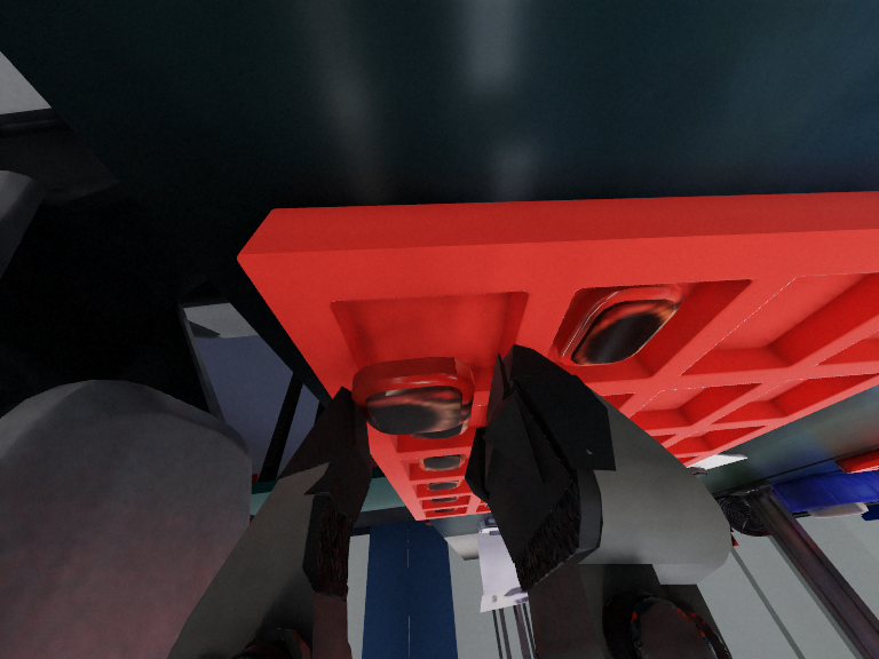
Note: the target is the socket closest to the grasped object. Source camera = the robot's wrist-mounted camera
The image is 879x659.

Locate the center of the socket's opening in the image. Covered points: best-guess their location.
(435, 356)

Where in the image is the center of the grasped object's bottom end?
(416, 385)

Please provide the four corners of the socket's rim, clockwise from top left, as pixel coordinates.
(327, 302), (534, 287), (501, 390), (371, 402)

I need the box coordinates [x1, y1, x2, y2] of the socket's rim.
[327, 287, 534, 402]

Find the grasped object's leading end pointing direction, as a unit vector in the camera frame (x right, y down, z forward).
[-0.10, -0.79, 0.61]

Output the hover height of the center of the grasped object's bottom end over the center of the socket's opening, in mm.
8.6

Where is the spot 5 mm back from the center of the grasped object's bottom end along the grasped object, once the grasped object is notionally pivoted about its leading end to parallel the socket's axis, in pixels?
(417, 400)

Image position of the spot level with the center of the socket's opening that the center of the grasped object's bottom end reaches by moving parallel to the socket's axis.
(415, 363)

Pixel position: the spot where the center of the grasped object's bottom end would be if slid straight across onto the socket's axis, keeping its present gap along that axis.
(437, 379)

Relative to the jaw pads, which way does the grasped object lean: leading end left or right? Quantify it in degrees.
0°

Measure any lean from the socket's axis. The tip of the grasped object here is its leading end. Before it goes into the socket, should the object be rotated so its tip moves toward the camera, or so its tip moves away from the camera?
It should be rotated so its tip moves away from the camera.

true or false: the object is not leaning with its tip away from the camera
true

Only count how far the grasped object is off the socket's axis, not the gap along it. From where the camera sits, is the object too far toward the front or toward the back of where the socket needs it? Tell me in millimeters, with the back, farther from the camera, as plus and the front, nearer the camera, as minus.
+2.5 mm
